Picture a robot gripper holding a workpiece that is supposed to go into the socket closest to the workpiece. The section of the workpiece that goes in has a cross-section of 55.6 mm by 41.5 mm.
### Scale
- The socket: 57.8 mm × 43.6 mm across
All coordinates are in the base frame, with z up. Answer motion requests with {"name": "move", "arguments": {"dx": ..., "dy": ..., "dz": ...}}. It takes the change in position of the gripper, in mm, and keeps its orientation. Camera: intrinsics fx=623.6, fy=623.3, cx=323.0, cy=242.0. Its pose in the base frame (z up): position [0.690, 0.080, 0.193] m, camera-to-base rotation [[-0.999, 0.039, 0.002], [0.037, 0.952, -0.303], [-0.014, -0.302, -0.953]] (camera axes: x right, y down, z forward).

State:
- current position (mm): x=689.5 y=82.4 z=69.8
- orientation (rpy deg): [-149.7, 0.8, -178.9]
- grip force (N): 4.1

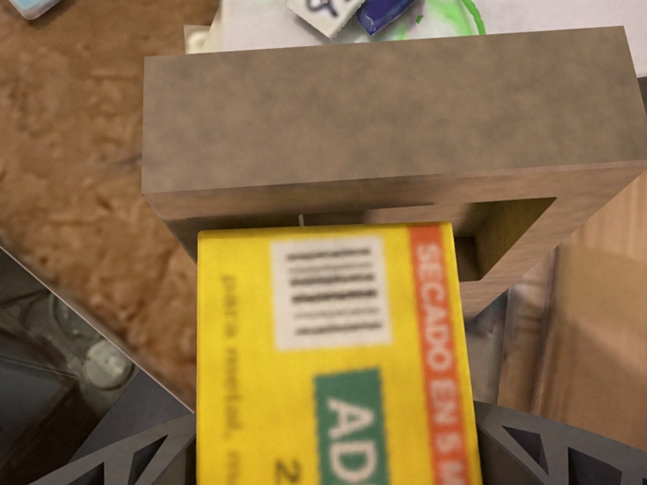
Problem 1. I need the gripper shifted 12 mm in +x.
{"name": "move", "arguments": {"dx": 12.0, "dy": 0.0, "dz": 0.0}}
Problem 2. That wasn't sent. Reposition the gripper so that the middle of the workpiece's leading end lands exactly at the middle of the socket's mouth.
{"name": "move", "arguments": {"dx": -17.9, "dy": -2.7, "dz": -3.5}}
